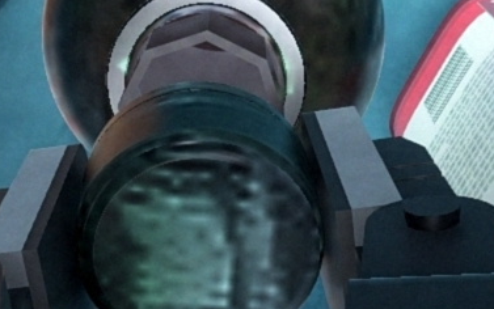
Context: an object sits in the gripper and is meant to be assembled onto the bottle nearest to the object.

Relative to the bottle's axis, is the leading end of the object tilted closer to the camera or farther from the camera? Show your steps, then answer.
If it were straight, the object would be seen about 20° from end-on
It's seen about 25° from end-on
Its rear end leans 25 - 20 = 5° farther from the camera, so its leading end points closer to the camera
Answer: closer

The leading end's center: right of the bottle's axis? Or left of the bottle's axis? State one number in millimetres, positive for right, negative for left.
0.9

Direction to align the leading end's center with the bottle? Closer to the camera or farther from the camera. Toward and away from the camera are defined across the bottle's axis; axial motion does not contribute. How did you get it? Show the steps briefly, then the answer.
Leading end at (197, 186), bottle at (200, 113)
Gap along the axis ≈ 17.9 mm
Pushed straight on, it lands at (202, 144)
Its miss has a component of 30.7 px farther from the camera
Scale that way ≈ 6.63 px/mm
Offset = 30.7 / 6.63 = 4.6 mm
Answer: closer

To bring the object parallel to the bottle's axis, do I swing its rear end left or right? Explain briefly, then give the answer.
Leading end at (197, 186)
10 mm back along its center line: (198, 221)
If it were straight, that would be at (194, 215)
The difference has a component of 4.7 px right
At about 8.28 px/mm, that's 4.7 / 8.28 = 0.6 mm
Its rear end leans asin(0.6 / 10) = 3° that way, so its leading end points left
Answer: left

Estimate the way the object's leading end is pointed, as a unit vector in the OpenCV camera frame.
[0.03, -0.43, 0.90]

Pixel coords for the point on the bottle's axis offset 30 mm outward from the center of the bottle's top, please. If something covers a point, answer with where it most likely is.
(190, 184)

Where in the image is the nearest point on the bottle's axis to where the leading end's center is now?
(195, 152)

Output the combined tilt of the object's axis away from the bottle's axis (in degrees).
5 deg
